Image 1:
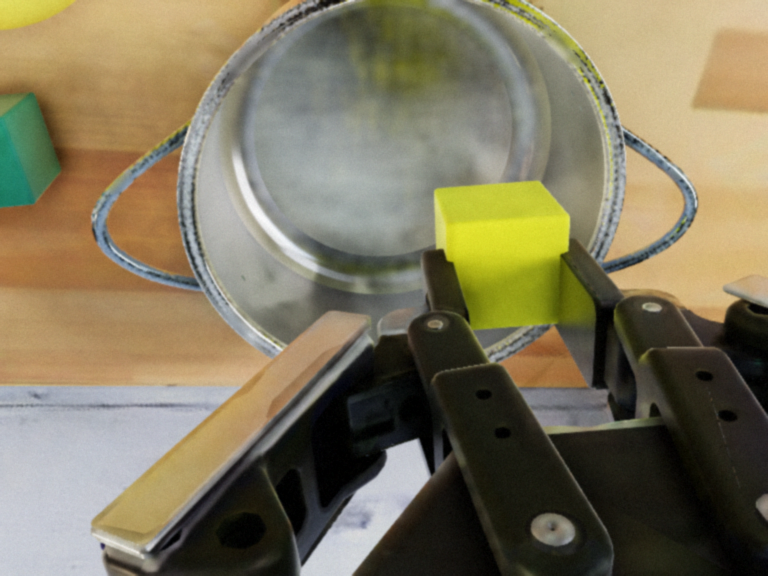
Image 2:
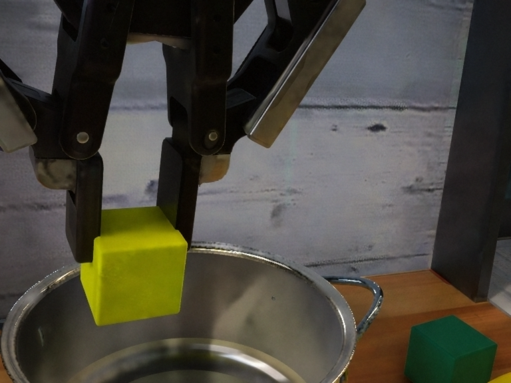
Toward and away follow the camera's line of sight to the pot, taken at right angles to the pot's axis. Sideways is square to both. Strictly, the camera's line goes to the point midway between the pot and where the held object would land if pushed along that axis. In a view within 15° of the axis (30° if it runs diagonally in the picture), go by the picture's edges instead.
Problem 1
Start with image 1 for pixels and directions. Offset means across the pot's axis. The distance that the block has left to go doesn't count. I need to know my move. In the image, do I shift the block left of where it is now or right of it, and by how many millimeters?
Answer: Left of it, 19.5 mm
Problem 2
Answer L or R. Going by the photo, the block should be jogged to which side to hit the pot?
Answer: L
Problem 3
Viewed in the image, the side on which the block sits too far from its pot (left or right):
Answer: Right
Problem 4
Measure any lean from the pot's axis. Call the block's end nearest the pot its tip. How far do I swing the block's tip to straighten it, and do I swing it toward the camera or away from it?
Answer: 8°, toward the camera
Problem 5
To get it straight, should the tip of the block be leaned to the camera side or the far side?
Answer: Lean it 8° to the camera side.
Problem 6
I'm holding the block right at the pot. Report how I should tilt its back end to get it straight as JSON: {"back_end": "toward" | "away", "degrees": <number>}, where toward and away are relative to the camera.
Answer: {"back_end": "away", "degrees": 8}
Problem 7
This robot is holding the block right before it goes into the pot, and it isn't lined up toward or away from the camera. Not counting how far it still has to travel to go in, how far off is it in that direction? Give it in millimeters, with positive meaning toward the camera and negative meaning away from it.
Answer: -8.6 mm
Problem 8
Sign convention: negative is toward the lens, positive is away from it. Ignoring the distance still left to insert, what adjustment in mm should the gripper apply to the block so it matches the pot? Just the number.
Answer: -8.6
